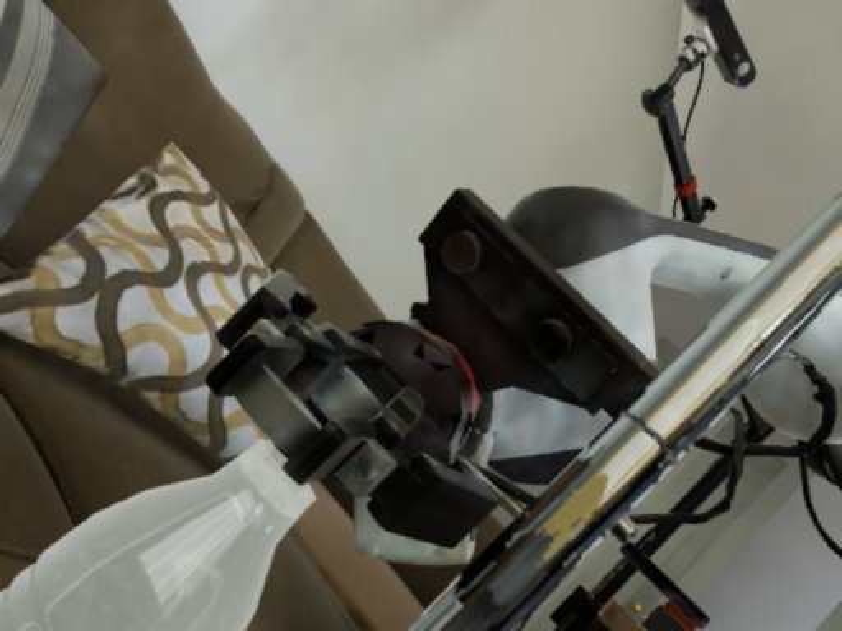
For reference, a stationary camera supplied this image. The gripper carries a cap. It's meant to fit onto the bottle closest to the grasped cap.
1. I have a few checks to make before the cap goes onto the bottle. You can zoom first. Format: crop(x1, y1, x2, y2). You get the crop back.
crop(130, 330, 380, 580)
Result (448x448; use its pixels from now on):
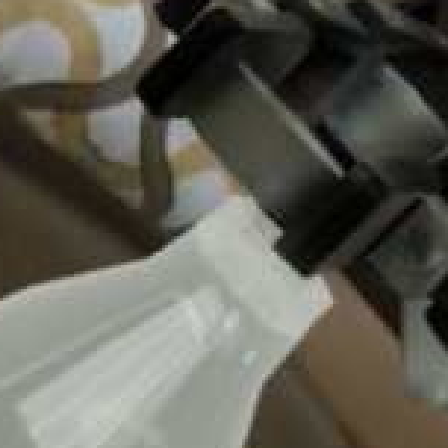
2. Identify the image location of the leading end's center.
(241, 169)
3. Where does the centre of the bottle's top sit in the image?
(284, 247)
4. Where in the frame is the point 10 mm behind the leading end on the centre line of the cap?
(285, 129)
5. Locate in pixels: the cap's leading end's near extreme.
(231, 174)
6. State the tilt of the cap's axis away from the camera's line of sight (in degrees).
83
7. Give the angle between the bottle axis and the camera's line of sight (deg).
82
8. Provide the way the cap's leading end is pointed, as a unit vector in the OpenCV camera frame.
[-0.73, 0.67, -0.14]
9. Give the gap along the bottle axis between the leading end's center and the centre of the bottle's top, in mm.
2.8
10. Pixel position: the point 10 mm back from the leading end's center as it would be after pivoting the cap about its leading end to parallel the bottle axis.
(285, 129)
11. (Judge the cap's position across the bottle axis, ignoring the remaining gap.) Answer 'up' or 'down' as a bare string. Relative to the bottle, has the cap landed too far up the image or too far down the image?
up
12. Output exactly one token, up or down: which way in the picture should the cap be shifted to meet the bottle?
down
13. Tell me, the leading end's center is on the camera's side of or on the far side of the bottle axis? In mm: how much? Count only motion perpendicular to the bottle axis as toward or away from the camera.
Unclear from this view: somewhere between 3.0 mm to the far side and 17.0 mm to the far side. I'd look again from closer, or from another side.
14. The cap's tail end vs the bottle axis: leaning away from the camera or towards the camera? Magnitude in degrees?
0°
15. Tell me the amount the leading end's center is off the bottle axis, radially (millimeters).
16.1
